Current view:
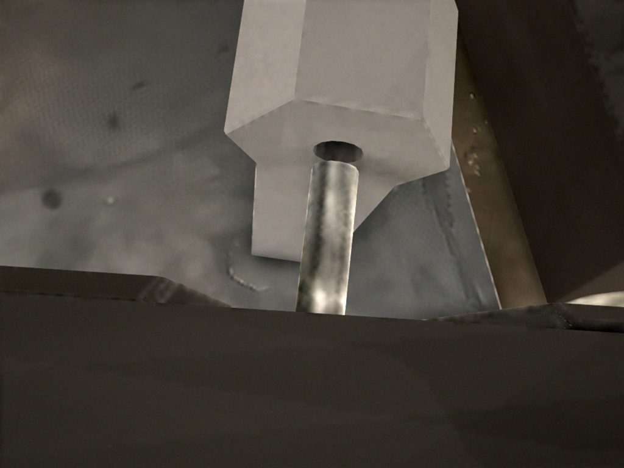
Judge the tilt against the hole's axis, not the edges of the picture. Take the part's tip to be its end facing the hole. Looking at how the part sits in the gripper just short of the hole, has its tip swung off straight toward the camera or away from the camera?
Its tip has swung 3.0° toward the camera.

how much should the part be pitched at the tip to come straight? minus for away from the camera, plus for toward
-3.0°

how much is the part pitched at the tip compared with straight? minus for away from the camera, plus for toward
+3.0°

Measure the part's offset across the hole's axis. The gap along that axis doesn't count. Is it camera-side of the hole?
No.

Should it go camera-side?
Yes.

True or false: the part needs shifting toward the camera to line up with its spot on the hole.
True
